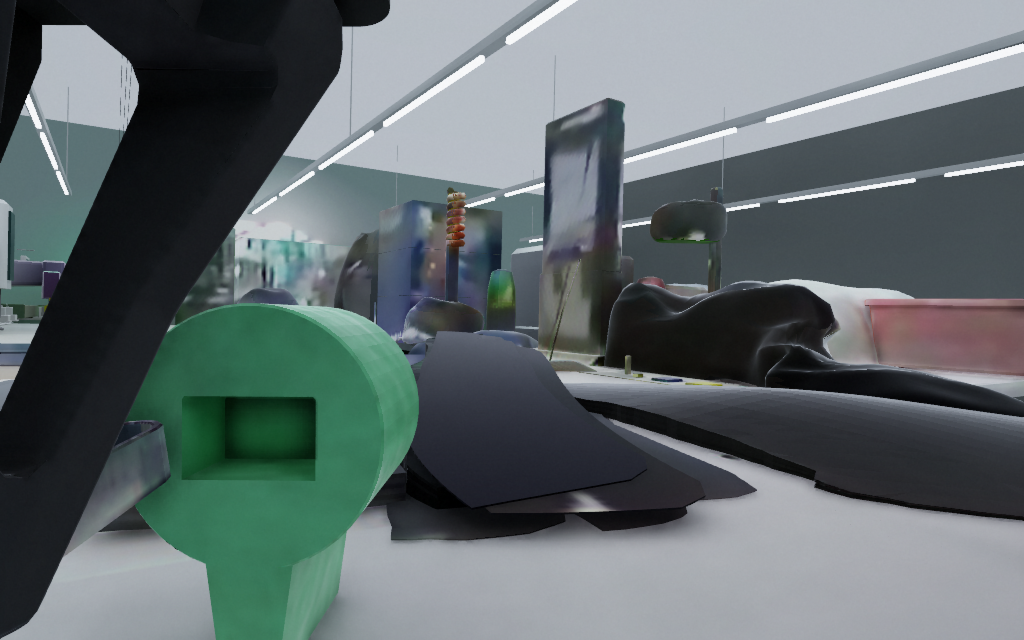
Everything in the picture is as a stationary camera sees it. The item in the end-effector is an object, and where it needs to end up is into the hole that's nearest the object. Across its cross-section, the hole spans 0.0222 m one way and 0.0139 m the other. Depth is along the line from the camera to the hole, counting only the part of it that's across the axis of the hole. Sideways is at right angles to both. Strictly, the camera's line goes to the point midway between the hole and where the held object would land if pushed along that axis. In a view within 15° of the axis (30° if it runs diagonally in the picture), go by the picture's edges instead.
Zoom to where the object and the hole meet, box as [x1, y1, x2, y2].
[0, 90, 460, 550]
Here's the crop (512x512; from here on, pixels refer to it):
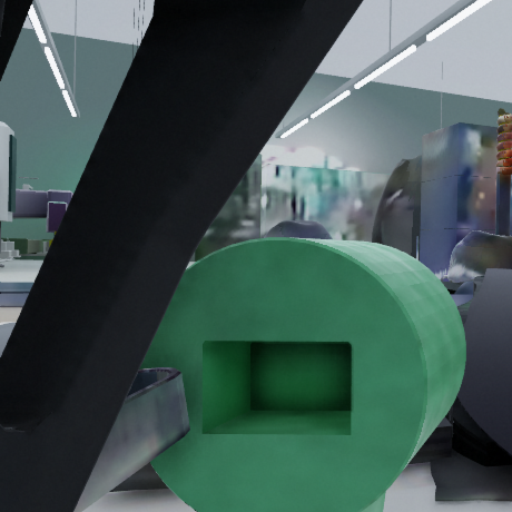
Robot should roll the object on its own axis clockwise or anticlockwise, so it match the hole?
clockwise
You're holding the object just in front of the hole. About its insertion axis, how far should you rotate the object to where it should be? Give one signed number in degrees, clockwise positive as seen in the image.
+6.4°
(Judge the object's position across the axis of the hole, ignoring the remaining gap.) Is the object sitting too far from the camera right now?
Yes
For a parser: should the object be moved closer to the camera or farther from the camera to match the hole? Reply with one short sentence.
It should be moved closer to the camera.
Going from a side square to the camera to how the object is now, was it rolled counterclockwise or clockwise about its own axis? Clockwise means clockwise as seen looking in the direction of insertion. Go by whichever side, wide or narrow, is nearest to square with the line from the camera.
Clockwise
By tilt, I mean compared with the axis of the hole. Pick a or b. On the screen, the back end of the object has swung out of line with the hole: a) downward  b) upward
a
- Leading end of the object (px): x=154, y=396
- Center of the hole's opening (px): x=276, y=387
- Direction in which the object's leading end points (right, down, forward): [-0.01, -0.08, 1.00]
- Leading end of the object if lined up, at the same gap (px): x=253, y=398
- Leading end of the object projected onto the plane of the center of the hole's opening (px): x=185, y=385
